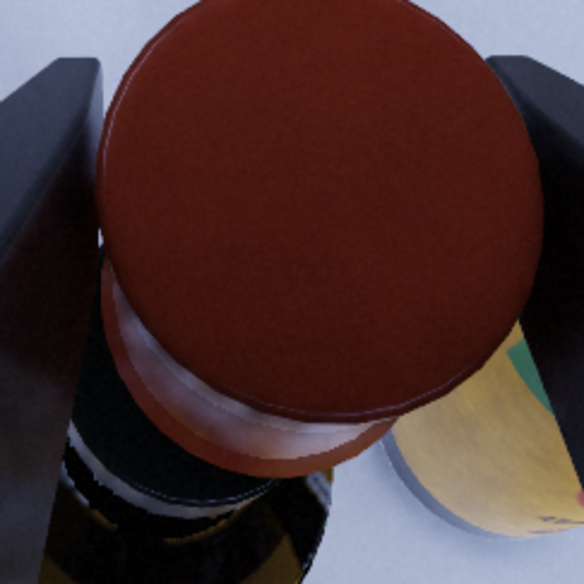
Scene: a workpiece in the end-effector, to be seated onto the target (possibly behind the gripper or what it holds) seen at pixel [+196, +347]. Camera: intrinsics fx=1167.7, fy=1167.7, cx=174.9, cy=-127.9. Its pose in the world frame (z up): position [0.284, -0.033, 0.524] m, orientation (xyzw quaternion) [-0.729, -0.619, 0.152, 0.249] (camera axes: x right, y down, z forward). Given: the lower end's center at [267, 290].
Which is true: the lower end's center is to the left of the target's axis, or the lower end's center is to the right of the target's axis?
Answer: right
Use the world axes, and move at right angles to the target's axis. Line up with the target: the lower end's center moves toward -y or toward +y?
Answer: -y
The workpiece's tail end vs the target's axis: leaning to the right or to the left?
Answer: left
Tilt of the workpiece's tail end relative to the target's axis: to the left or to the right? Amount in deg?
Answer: left, 5 degrees
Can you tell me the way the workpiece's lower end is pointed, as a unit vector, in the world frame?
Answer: [-0.07, 0.10, -0.99]
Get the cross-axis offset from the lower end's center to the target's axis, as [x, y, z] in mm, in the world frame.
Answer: [3.5, -8.4, 0.0]
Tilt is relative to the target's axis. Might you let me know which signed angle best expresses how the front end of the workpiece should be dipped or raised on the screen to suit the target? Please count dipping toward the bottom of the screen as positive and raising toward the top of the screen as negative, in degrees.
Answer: +5°
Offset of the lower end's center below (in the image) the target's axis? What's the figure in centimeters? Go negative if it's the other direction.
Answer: -0.5
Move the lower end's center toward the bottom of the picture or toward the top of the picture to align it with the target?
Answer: down
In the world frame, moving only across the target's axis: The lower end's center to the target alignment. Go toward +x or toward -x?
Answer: +x
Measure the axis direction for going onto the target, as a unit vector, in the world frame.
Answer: [0.00, 0.00, -1.00]
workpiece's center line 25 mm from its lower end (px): [284, 249]
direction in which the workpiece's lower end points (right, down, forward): [0.00, 0.47, 0.88]
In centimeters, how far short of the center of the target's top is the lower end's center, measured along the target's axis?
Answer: Unclear when looking along the axis: probably 0 to 1.5 cm. A side view would help.
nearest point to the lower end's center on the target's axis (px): [202, 334]
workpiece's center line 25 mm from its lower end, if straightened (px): [305, 225]
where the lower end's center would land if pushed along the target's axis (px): [258, 304]
